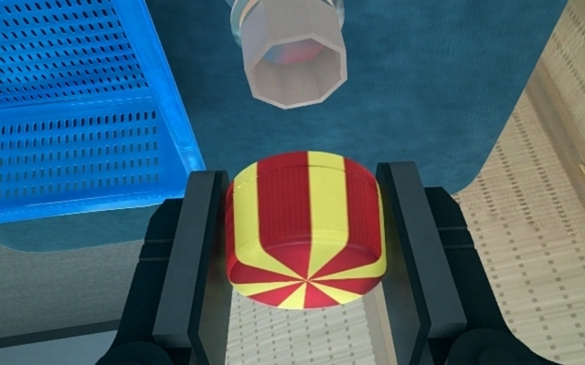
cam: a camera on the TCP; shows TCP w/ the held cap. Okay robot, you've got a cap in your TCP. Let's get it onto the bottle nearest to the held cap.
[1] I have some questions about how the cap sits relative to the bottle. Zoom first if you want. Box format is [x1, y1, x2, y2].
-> [120, 0, 480, 360]
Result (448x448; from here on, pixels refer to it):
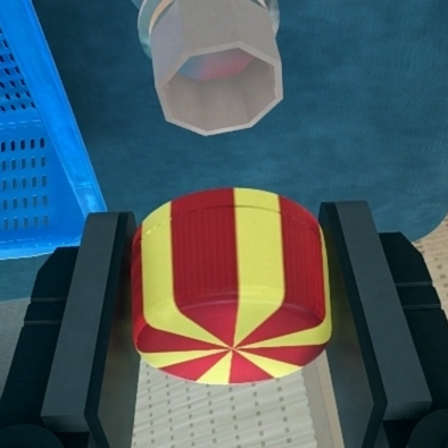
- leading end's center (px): (228, 250)
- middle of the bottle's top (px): (221, 92)
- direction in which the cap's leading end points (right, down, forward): [-0.03, -0.79, 0.62]
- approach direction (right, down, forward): [-0.13, -0.86, 0.50]
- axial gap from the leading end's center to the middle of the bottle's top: 35.1 mm
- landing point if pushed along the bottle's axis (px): (203, 94)
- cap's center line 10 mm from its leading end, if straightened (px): (236, 305)

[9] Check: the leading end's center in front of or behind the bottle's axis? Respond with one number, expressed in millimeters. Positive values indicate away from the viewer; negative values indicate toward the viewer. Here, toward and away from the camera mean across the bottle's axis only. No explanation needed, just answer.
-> -0.5

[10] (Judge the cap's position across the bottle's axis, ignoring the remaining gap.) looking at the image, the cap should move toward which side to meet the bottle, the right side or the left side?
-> the right side

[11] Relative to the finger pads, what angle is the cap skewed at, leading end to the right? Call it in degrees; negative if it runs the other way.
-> 0

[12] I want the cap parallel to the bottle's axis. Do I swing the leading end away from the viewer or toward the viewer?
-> toward

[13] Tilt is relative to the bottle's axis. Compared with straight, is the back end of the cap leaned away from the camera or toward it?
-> Toward the camera

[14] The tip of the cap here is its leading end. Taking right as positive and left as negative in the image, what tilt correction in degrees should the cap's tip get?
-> -5°

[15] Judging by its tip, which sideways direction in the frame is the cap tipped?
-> Right
